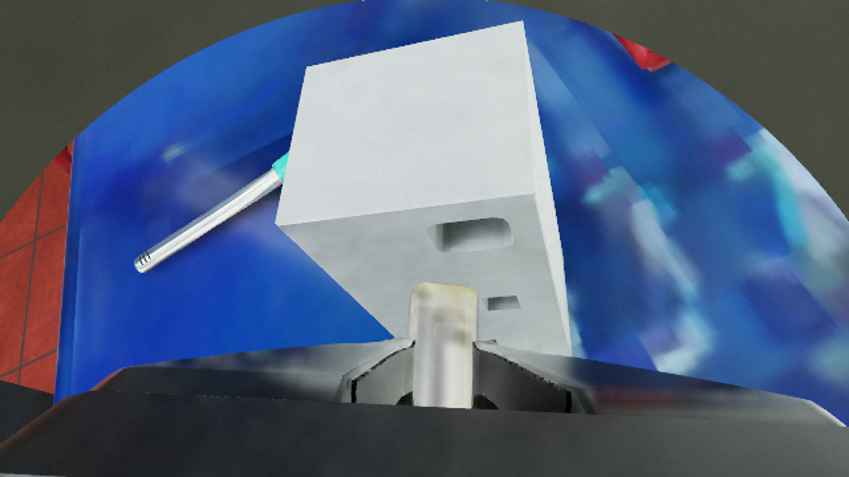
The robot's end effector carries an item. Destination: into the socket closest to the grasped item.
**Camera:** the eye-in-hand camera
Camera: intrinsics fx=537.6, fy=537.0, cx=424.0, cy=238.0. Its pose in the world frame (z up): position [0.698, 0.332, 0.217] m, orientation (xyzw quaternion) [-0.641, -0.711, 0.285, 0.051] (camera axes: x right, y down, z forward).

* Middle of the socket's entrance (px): (470, 236)
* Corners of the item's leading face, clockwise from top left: (415, 278), (479, 284), (469, 297), (409, 292)
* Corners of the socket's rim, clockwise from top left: (422, 225), (506, 215), (516, 246), (439, 254)
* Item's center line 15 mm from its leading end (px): (441, 355)
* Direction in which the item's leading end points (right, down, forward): [0.05, -0.91, 0.42]
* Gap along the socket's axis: 12.4 mm
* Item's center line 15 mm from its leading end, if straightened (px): (442, 354)
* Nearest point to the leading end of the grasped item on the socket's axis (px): (470, 285)
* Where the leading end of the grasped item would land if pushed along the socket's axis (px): (444, 239)

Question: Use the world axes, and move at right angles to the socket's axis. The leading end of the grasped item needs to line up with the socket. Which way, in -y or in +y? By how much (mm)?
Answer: 6.1 mm +y

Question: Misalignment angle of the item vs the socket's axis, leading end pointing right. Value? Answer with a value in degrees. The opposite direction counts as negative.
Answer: 0.5

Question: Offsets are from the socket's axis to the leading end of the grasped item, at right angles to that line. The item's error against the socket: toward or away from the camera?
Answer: Away

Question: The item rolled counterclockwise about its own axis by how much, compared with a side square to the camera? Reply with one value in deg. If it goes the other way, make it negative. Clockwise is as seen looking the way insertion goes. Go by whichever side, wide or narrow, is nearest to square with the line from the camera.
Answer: -10.1

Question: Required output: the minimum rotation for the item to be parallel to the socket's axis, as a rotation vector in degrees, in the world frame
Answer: [0, -3, 1]

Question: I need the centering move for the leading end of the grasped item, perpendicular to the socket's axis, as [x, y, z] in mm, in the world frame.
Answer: [-0.9, 6.1, 0.1]

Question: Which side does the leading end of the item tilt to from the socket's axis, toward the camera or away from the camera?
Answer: Toward

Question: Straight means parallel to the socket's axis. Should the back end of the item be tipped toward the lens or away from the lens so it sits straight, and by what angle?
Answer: Toward the lens, 3.7°

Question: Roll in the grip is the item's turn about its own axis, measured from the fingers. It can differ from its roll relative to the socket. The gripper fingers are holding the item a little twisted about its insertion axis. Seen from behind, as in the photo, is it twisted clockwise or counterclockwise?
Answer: Clockwise

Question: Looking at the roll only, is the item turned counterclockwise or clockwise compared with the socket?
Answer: Clockwise
